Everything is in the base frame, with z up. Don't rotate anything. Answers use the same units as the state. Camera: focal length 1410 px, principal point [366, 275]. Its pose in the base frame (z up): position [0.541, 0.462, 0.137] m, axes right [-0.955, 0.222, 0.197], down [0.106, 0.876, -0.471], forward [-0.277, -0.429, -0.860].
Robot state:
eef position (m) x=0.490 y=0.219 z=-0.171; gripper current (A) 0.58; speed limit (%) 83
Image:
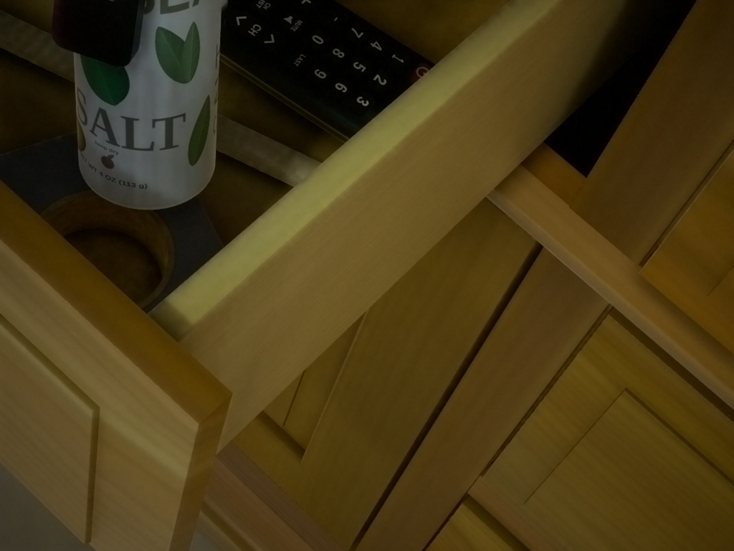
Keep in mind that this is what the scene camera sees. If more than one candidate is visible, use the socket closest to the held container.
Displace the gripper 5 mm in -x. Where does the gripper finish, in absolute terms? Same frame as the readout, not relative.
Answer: x=0.485 y=0.219 z=-0.171

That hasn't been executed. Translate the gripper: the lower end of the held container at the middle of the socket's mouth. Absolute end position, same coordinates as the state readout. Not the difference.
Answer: x=0.505 y=0.234 z=-0.195
